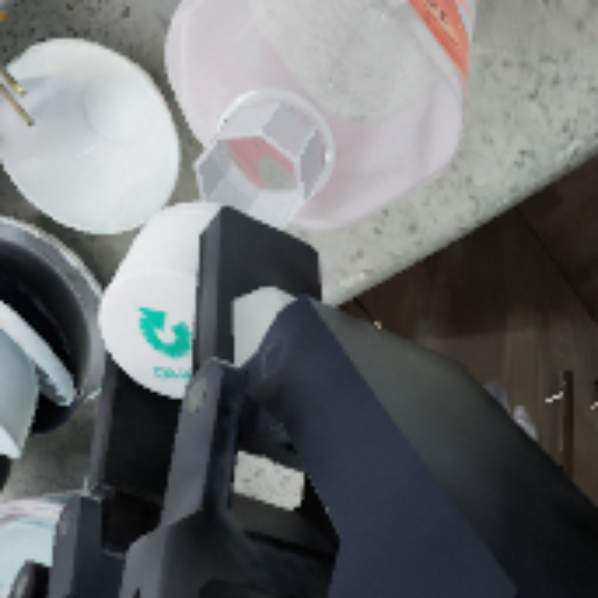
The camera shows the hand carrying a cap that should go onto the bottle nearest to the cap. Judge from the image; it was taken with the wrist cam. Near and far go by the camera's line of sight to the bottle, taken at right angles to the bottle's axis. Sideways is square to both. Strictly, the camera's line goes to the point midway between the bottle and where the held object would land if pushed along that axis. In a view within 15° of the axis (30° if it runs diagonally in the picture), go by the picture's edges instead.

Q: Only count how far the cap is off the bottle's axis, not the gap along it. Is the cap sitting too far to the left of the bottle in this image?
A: No
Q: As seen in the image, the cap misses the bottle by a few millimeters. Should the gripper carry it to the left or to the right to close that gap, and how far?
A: To the left, 3.8 mm
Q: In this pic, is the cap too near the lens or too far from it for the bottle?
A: Too far
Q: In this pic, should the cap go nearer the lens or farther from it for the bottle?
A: Nearer
